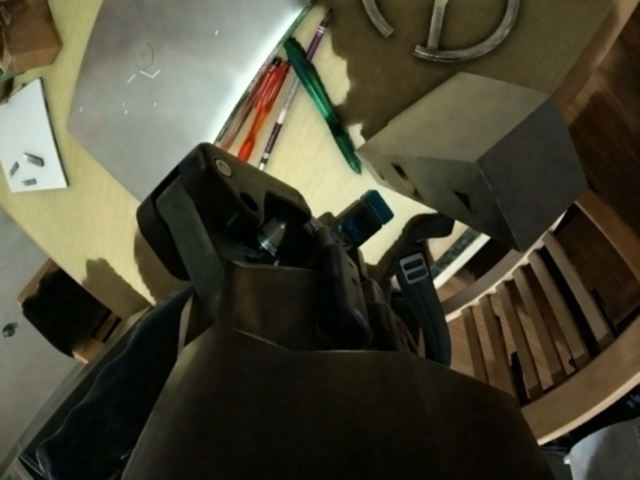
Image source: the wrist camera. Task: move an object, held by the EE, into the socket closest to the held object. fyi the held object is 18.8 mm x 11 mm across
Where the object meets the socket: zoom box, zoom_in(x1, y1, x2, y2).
zoom_in(310, 140, 450, 280)
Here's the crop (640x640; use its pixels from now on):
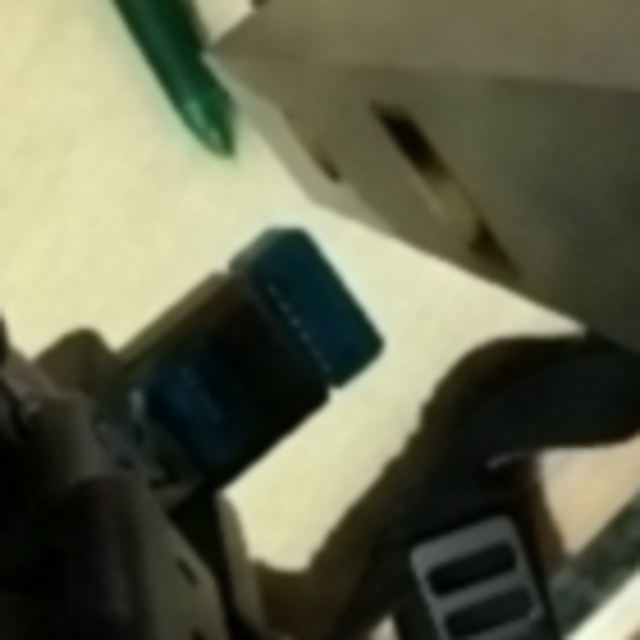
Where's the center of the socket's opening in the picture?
(444, 189)
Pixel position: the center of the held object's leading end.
(333, 283)
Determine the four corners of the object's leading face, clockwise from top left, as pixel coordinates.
(273, 220), (305, 221), (395, 348), (359, 340)
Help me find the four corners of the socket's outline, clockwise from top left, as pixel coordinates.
(376, 114), (411, 120), (514, 268), (473, 251)
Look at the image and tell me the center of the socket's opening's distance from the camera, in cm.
17.9 cm
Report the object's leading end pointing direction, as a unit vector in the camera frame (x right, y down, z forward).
[0.77, -0.64, 0.04]
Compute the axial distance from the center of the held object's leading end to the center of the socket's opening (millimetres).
17.7
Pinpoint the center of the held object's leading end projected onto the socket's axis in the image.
(331, 279)
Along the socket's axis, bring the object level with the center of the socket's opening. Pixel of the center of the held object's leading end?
(447, 192)
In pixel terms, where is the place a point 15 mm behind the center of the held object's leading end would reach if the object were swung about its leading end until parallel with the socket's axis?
(235, 361)
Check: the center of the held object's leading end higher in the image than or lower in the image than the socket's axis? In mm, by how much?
0.5 mm lower
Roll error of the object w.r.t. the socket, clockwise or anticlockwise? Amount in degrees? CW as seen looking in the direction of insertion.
1 degree anticlockwise
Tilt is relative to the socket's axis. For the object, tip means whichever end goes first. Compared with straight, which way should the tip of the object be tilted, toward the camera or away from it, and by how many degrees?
Toward the camera, 9°
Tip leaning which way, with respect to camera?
Away from the camera.
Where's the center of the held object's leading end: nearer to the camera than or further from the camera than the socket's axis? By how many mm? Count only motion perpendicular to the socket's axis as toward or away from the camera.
Unclear from this view: somewhere between 9.0 mm nearer and 2.0 mm further. I'd look again from closer, or from another side.
